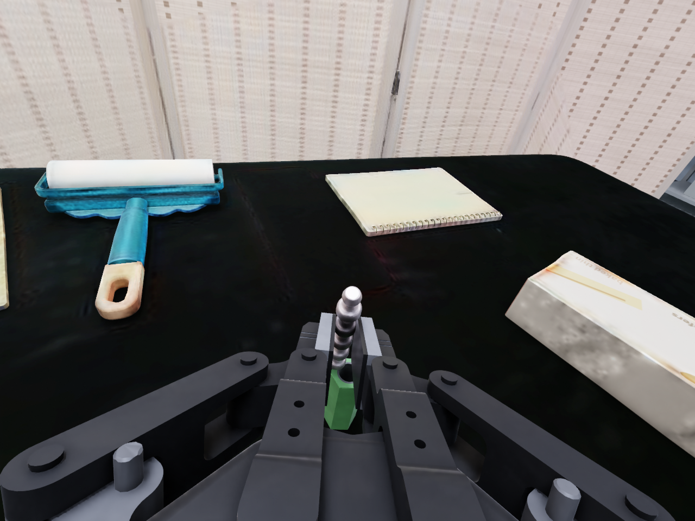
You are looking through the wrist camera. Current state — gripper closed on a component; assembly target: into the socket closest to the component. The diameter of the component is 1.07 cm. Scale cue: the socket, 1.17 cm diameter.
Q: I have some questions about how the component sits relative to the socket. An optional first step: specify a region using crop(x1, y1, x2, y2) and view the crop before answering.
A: crop(280, 290, 400, 410)
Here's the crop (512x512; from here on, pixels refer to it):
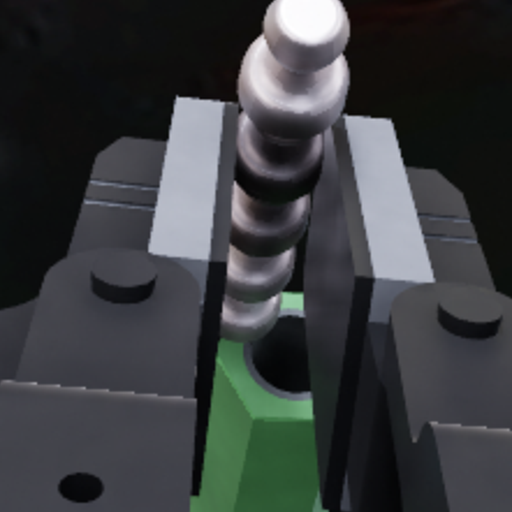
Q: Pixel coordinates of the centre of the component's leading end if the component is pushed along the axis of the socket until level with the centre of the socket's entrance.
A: (238, 318)
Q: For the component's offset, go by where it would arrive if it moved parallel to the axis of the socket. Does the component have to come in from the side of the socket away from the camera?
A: Yes
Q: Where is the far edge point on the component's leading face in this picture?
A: (249, 266)
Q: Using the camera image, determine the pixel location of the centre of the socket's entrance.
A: (294, 353)
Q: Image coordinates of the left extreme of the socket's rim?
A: (251, 343)
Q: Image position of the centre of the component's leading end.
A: (240, 304)
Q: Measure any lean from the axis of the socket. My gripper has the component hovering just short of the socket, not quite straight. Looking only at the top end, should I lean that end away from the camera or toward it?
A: Away from the camera.
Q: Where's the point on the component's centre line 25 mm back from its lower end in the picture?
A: (257, 235)
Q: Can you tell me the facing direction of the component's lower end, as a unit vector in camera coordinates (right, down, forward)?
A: [-0.11, 0.58, 0.81]
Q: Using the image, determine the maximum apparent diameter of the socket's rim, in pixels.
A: 87 px
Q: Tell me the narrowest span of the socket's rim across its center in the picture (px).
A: 76 px
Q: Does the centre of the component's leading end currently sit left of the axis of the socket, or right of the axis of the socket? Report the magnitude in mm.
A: Left, 8.4 mm
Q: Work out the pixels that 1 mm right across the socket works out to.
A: 7.4
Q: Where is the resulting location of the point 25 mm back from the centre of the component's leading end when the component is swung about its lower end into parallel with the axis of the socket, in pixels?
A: (262, 187)
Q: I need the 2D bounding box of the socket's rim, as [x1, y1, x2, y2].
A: [251, 315, 336, 393]
